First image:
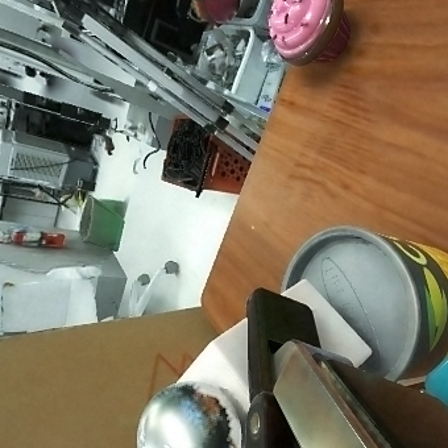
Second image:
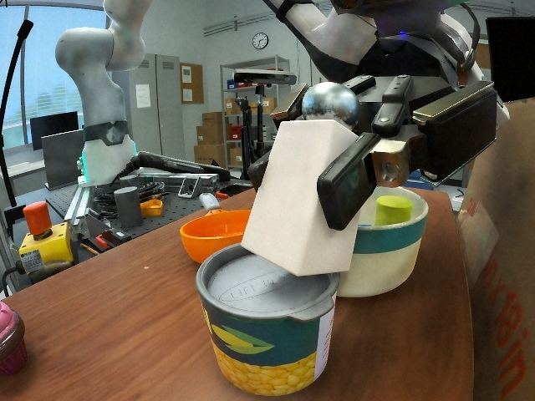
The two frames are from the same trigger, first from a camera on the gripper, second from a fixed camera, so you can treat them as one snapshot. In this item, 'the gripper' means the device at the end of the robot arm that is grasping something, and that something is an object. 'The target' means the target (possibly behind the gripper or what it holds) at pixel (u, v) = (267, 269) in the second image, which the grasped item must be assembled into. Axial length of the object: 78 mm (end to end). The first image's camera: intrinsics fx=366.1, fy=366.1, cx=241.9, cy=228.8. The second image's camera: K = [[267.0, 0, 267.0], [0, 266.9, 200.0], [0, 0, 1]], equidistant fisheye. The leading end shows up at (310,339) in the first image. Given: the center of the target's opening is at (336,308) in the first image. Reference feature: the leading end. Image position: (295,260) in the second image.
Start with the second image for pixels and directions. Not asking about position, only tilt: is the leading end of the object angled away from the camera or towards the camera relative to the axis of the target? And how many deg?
towards, 16.3°
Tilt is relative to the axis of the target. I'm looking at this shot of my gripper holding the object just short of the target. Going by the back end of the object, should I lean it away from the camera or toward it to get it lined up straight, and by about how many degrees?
Toward the camera, 16.3°
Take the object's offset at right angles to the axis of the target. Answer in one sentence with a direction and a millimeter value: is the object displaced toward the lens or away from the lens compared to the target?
It is displaced 5.8 mm toward the lens.
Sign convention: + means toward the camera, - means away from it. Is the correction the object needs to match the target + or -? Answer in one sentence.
The correction is -.
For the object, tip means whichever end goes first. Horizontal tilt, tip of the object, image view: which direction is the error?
Left
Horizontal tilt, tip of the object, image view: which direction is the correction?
Right
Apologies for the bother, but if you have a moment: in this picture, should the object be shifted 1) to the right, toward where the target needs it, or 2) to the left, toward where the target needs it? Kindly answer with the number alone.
2
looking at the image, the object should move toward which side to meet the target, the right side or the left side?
the left side
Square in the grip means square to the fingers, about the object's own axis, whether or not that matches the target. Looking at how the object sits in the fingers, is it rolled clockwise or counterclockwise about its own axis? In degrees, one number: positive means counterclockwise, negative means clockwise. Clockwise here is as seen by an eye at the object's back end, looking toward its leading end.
-3.4
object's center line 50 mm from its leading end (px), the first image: (231,402)
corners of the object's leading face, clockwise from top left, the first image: (306,276), (374,350), (314,399), (257,329)
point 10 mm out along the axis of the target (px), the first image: (318,308)
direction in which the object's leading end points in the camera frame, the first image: [0.59, -0.12, 0.80]
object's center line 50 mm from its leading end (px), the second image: (323,145)
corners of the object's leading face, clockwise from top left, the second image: (238,246), (293,248), (349,272), (296,278)
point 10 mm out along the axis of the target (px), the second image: (266,250)
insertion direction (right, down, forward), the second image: [0.04, 0.95, 0.31]
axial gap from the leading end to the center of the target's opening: 8.0 mm
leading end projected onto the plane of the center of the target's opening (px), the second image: (295,275)
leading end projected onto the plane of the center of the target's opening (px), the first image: (323,338)
